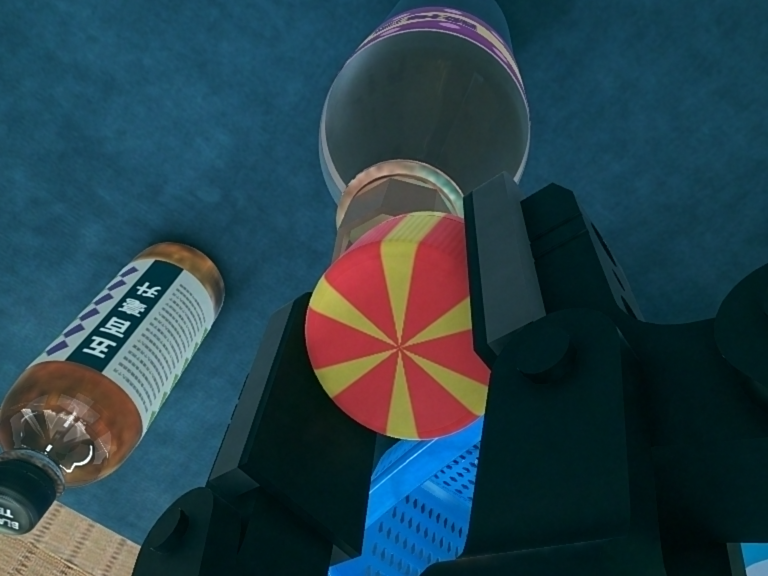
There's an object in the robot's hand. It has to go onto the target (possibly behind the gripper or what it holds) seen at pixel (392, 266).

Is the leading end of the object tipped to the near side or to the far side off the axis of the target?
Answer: Far side
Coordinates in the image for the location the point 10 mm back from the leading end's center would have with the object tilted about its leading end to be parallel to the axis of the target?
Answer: (426, 344)
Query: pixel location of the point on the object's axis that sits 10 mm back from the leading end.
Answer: (414, 328)
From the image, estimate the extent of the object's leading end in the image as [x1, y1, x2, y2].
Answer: [339, 210, 530, 397]
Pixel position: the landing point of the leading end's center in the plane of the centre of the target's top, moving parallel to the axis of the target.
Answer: (439, 241)
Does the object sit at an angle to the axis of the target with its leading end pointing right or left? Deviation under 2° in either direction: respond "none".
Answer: Right
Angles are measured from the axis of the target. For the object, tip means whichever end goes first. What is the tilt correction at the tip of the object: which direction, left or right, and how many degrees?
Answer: Left, 12°
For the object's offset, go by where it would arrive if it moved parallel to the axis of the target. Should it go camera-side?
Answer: No.
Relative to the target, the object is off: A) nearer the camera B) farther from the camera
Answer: A
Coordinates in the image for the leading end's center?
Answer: (430, 308)
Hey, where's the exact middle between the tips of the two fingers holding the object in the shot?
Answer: (417, 309)
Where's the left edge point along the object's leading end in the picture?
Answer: (340, 284)
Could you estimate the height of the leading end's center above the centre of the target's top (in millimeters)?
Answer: 23.4
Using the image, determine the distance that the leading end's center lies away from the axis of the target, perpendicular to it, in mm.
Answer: 11.0
